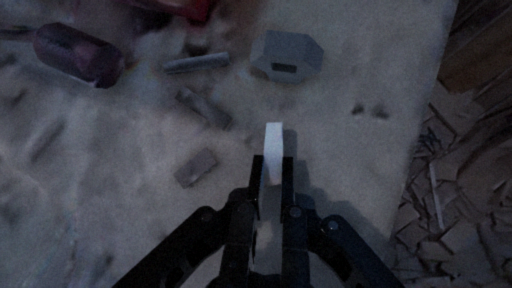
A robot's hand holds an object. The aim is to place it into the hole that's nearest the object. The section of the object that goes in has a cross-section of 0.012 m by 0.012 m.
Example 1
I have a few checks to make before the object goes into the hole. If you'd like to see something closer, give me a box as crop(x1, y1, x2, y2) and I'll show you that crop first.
crop(210, 30, 400, 220)
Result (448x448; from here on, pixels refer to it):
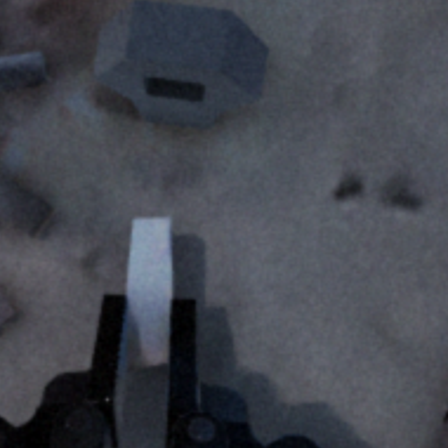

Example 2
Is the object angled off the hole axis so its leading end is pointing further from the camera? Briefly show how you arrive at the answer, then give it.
If it were straight, the object would be seen about 85° from end-on
It's seen about 91° from end-on
Its rear end leans 91 - 85 = 6° further from the camera, so its leading end points nearer to the camera
Final answer: no

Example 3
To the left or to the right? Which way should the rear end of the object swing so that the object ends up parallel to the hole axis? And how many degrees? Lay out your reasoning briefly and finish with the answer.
Leading end at [152, 216]
30 mm back along its center line: [149, 318]
If it were straight, that would be at [134, 318]
The difference has a component of 14.6 px to the right
At about 3.45 px/mm, that's 14.6 / 3.45 = 4.2 mm
Its rear end leans asin(4.2 / 30) = 8° that way, so its leading end points to the left
Final answer: 8° left
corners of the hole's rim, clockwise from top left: [142, 75], [205, 84], [203, 102], [146, 95]
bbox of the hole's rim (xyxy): [142, 75, 205, 102]
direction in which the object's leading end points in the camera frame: [0.03, -0.99, -0.12]
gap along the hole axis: 35.9 mm
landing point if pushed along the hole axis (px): [174, 92]
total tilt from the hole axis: 10°
